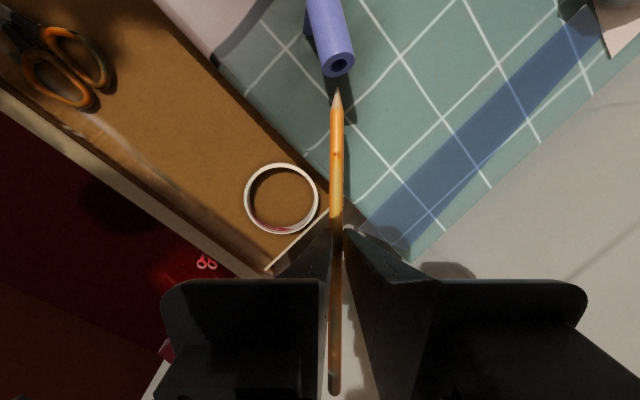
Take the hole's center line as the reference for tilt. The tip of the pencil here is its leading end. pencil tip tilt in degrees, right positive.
14

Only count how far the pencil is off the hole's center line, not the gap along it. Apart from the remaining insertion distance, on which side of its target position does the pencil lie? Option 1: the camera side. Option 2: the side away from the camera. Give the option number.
2

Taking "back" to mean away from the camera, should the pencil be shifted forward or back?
forward

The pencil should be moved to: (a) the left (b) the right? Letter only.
b

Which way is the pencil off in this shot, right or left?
It's off to the left.

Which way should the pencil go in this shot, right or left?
It should go right.
